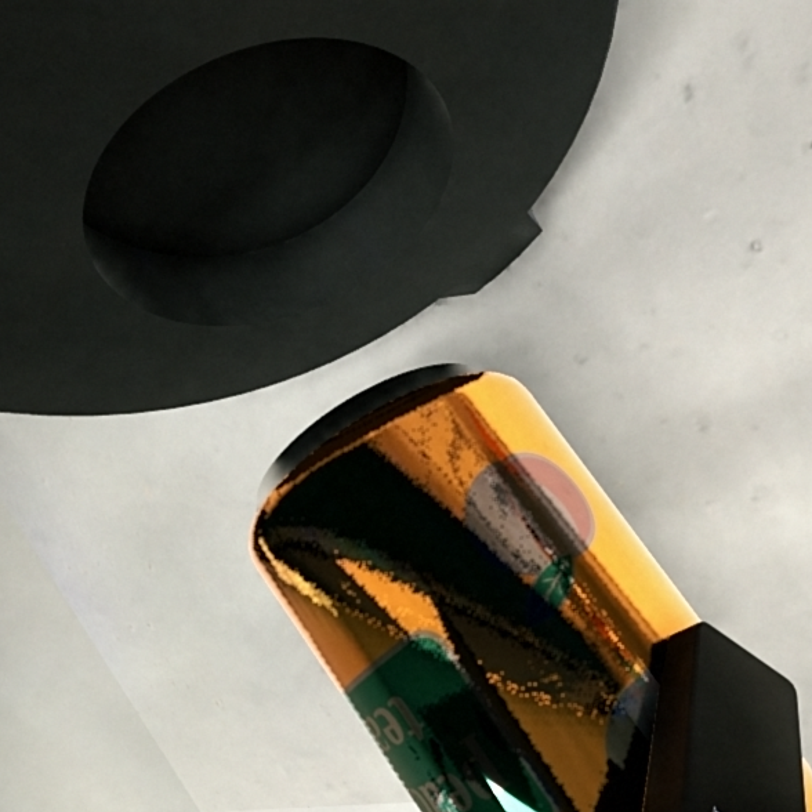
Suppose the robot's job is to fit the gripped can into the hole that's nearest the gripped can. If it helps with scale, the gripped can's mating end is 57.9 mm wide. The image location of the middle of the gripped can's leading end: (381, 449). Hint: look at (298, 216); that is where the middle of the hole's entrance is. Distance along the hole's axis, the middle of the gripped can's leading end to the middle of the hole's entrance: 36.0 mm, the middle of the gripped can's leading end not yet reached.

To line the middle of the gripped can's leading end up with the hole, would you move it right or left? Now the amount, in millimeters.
9.2 mm right
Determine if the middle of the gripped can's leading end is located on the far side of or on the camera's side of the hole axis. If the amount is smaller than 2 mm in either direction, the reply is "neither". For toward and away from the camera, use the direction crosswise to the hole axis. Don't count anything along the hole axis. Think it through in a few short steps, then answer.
Leading end at (381, 449), hole at (298, 216)
Gap along the axis ≈ 36.0 mm
Pushed straight in, it lands at (275, 281)
Its miss has a component of 48.3 px away from the camera
Scale that way ≈ 3.56 px/mm
Offset = 48.3 / 3.56 = 13.6 mm
Answer: far side
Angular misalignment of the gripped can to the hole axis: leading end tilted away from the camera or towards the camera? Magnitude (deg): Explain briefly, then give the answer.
If it were straight, the gripped can would be seen about 78° from end-on
It's seen about 68° from end-on
Its tail end leans 78 - 68 = 10° towards the camera, so its leading end points away from the camera
Answer: 10° away
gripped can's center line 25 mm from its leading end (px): (456, 555)
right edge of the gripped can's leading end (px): (487, 381)
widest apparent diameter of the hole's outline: 385 px
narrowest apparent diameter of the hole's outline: 266 px
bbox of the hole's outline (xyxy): [82, 38, 453, 326]
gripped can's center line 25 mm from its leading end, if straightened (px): (452, 560)
